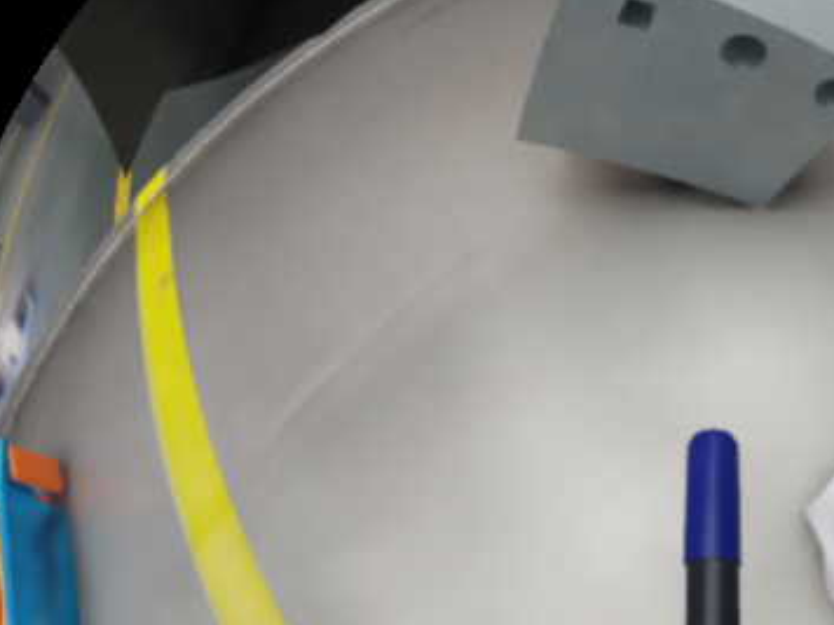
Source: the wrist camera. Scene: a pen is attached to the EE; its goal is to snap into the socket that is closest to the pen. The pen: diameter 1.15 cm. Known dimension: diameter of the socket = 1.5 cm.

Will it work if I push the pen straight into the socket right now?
Not yet. Swing the pen's back end 11° away from the camera, pivoting on its leading end. Shift the pen 6.6 mm right and 3.3 mm toward the camera. Then slide it straight in.
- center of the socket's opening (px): (743, 52)
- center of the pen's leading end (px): (713, 438)
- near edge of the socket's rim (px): (744, 34)
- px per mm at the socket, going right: 3.1
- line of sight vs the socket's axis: 34°
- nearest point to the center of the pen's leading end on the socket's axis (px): (744, 434)
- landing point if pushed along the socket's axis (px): (723, 59)
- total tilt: 11°
